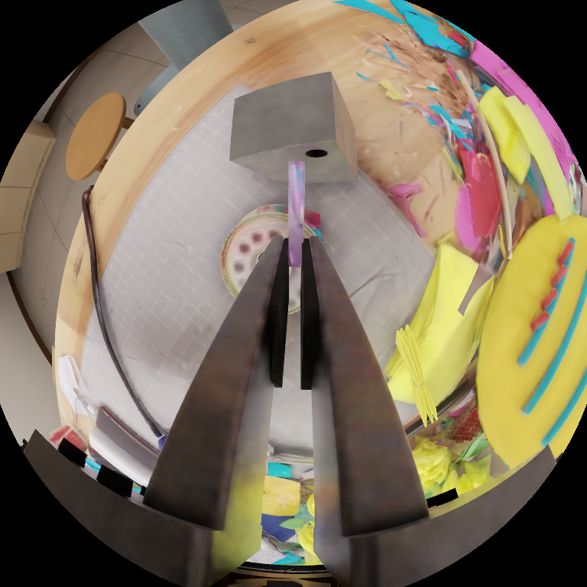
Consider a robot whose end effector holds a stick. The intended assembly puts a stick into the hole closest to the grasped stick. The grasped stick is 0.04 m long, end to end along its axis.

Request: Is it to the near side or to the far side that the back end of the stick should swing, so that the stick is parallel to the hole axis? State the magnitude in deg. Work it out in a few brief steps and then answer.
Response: If it were straight, the stick would be seen about 69° from end-on
It's seen about 83° from end-on
Its back end leans 83 - 69 = 14° to the far side, so its leading end points to the near side
Final answer: 14° to the near side
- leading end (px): (296, 161)
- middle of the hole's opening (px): (316, 153)
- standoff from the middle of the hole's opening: 4.4 mm
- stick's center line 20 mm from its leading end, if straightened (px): (296, 214)
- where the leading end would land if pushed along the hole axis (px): (296, 150)
